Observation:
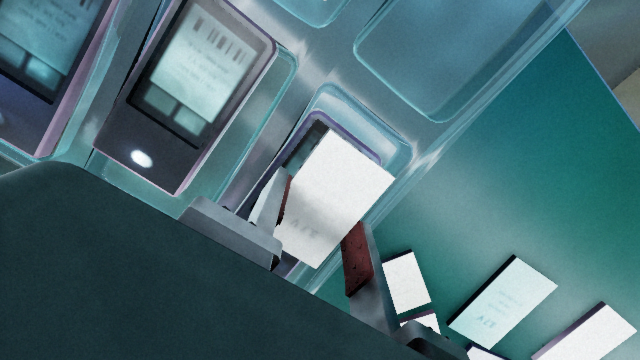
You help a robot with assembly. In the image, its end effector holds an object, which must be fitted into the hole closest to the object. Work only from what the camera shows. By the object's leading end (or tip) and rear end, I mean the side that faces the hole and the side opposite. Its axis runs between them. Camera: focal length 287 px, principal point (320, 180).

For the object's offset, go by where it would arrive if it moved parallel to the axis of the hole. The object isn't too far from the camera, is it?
Yes, it is.
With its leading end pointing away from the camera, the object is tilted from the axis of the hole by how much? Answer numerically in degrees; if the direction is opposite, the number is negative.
-3
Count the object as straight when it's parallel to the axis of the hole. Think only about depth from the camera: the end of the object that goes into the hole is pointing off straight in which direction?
Toward the camera
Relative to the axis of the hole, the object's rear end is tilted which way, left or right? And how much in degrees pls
0°
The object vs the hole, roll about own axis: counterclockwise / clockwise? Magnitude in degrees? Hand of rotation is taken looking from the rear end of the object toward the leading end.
1° counterclockwise
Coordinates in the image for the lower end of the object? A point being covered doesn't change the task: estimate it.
(321, 202)
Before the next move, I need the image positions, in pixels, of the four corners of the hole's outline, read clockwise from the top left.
(317, 117), (376, 163), (305, 247), (247, 210)
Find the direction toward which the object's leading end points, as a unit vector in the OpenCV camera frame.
[-0.06, -0.36, 0.93]
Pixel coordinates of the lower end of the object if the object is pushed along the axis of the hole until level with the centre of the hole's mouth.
(319, 188)
